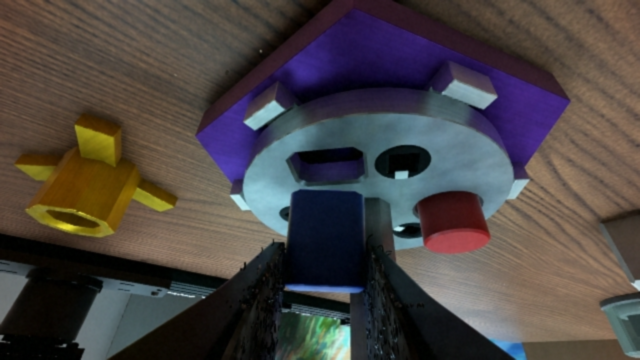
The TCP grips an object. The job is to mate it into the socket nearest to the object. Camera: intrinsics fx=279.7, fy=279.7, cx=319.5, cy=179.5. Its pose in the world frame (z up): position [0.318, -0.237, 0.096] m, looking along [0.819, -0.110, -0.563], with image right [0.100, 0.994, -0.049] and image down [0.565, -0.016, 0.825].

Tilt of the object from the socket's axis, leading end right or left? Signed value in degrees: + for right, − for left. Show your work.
Leading end at [327, 199]
30 mm back along its center line: [324, 283]
If it were straight, that would be at [323, 280]
The difference has a component of 0.8 px right
At about 3.08 px/mm, that's 0.8 / 3.08 = 0.3 mm
Its tail end leans asin(0.3 / 30) = 1° that way, so its leading end points left
Answer: -1

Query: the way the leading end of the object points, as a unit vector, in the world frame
[-0.15, 0.01, -0.99]

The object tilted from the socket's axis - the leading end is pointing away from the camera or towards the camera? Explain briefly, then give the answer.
Leading end at [327, 199]
30 mm back along its center line: [324, 283]
If it were straight, that would be at [323, 280]
The difference has a component of 3.6 px away from the camera
At about 0.81 px/mm, that's 3.6 / 0.81 = 4.4 mm
Its tail end leans asin(4.4 / 30) = 8° that way, so its leading end points towards the camera
Answer: Towards

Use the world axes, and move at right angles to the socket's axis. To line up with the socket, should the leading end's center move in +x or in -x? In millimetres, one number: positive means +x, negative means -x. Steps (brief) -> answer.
Move right ≈ -0.1 mm, along [0.10, 1.00, 0.00]
Move away from the camera ≈ -5.5 mm, along [1.00, -0.10, 0.00]
x: -0.1 × 0.1 + -5.5 × 1.0 = -5.5 mm
Answer: -5.5

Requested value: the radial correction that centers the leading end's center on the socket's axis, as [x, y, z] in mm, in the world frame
[-5.4, 0.5, 0.0]

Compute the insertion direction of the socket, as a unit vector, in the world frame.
[0.00, 0.00, -1.00]

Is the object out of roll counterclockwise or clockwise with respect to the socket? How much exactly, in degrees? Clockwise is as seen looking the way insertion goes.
Clockwise, 11°

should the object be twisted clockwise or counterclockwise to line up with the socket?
counterclockwise

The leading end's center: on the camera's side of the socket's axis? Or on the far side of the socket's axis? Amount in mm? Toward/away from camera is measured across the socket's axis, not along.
Far side, 5.5 mm

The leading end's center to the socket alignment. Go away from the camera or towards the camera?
Towards

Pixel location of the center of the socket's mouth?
[328, 168]

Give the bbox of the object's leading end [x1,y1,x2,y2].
[290, 187, 365, 208]

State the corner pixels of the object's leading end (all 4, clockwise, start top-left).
[290, 187], [365, 190], [358, 208], [295, 206]

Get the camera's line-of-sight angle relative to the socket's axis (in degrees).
53°

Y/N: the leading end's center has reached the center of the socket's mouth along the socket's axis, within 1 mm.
No

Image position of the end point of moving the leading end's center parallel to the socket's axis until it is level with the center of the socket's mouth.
[328, 177]
